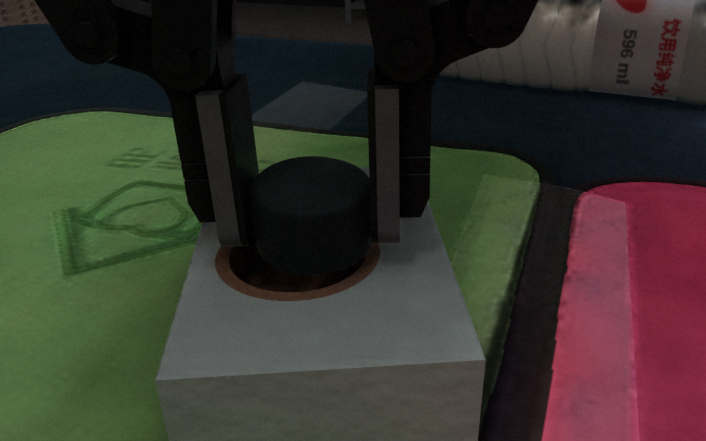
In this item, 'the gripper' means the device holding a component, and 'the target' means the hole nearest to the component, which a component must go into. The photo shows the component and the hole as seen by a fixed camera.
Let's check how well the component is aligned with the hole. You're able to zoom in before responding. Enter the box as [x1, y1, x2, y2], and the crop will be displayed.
[210, 110, 480, 380]
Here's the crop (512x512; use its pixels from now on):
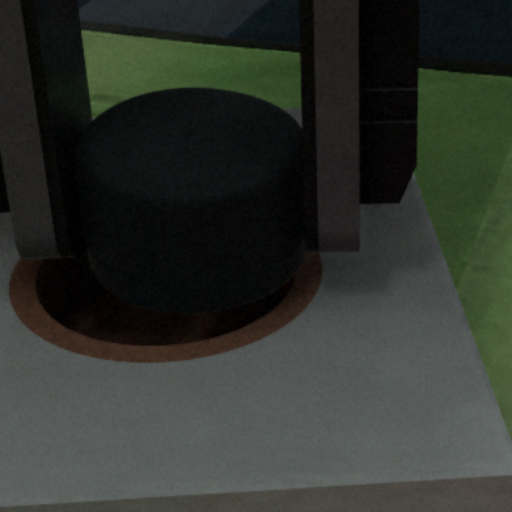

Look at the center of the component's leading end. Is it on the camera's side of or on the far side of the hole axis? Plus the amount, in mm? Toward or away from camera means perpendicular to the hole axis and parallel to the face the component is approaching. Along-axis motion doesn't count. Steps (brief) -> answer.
Bottom at (199, 250), hole at (166, 270)
Gap along the axis ≈ 3.5 mm
Pushed straight in, it lands at (200, 272)
Its miss has a component of 4.7 px towards the camera
Scale that way ≈ 3.88 px/mm
Offset = 4.7 / 3.88 = 1.2 mm
Final answer: camera's side, 1.2 mm

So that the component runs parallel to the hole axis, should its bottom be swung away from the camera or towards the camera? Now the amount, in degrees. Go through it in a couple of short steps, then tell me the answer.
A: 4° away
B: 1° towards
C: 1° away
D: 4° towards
If it were straight, the component would be seen about 59° from end-on
It's seen about 55° from end-on
Its top leans 59 - 55 = 4° towards the camera, so its bottom points away from the camera
Final answer: D

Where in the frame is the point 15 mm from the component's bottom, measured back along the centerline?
(192, 153)

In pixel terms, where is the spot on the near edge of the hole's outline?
(170, 345)

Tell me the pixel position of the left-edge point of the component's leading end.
(89, 259)

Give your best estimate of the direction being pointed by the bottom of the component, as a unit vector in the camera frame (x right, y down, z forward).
[0.03, 0.83, 0.55]

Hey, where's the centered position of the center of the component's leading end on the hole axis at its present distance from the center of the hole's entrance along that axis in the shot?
(165, 248)

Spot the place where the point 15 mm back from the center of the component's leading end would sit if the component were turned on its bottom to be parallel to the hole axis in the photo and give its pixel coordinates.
(192, 149)

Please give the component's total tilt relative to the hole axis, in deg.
5°
